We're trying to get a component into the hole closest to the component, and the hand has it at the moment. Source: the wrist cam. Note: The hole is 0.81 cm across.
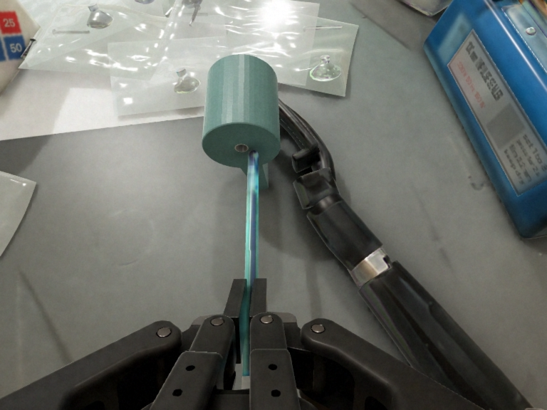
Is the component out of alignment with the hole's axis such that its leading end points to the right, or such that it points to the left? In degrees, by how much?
Right, 1°

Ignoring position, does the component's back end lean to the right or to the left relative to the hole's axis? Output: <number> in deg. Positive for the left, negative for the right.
1

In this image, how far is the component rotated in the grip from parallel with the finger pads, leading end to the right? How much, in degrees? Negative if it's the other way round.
-1

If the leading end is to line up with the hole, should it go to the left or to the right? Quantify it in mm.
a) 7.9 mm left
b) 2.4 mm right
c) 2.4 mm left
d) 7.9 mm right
a

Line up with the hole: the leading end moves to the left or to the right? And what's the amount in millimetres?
Left, 7.9 mm

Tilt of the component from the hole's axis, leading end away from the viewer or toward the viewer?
Away

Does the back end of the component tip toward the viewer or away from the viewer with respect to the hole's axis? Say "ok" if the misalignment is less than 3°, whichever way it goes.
Toward

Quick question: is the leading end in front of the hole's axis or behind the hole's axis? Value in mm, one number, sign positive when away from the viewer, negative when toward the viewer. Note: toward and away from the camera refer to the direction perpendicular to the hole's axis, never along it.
0.8

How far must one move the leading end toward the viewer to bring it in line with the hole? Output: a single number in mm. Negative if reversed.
0.8
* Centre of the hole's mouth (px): (241, 148)
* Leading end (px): (253, 152)
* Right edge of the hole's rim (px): (247, 148)
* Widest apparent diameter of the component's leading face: 10 px
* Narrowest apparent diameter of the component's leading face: 7 px
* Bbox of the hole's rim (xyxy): [235, 144, 247, 151]
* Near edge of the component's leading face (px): (253, 149)
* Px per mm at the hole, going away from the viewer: 0.9
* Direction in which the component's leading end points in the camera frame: [-0.02, -0.86, 0.51]

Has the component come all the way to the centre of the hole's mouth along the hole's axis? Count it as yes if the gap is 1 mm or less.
No
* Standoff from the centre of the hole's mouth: 3.1 mm
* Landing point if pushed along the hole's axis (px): (253, 149)
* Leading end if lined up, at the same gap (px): (241, 151)
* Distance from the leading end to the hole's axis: 7.9 mm
